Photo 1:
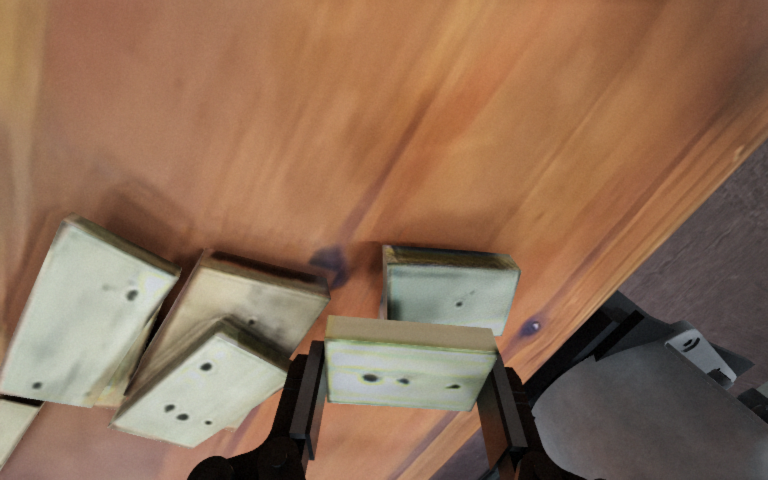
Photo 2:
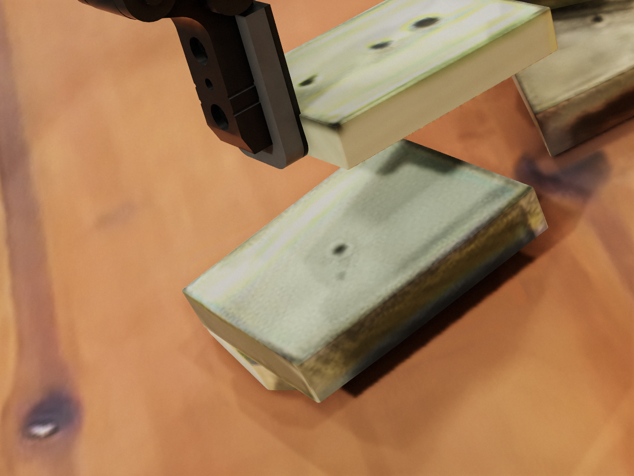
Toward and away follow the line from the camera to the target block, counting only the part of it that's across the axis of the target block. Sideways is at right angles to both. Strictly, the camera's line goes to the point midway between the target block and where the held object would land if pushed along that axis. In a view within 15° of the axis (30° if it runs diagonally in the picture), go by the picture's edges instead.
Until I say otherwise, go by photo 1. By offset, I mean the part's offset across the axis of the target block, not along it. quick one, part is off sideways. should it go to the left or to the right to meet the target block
to the right

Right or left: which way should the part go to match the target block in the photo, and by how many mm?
Right, 30.0 mm

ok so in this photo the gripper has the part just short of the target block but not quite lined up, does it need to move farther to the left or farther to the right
farther to the right

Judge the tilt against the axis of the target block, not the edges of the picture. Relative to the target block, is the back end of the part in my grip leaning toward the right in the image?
No

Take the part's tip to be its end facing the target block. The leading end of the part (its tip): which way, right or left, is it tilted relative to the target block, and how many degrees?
Right, 15°
